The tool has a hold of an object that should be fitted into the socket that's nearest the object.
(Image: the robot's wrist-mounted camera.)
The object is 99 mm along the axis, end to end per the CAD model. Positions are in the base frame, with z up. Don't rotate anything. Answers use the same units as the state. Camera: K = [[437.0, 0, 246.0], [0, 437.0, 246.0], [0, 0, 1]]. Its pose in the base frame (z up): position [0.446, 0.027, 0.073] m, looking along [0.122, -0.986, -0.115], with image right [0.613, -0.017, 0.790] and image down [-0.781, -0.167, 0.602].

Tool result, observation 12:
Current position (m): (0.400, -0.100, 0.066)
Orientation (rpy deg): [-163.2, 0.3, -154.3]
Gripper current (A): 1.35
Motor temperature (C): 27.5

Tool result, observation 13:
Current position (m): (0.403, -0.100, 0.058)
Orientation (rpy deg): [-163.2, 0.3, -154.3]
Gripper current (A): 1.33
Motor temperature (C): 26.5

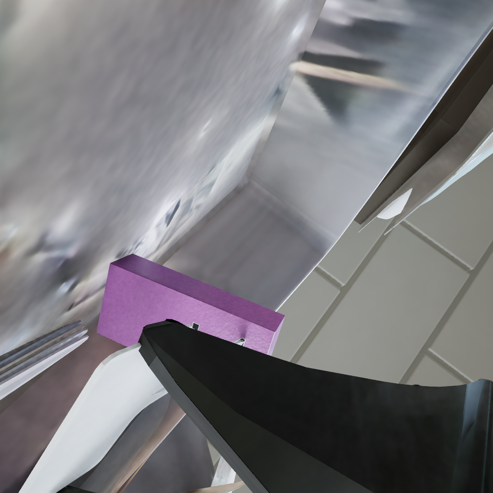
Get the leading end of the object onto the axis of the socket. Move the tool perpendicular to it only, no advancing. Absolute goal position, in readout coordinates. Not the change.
(0.401, -0.101, 0.057)
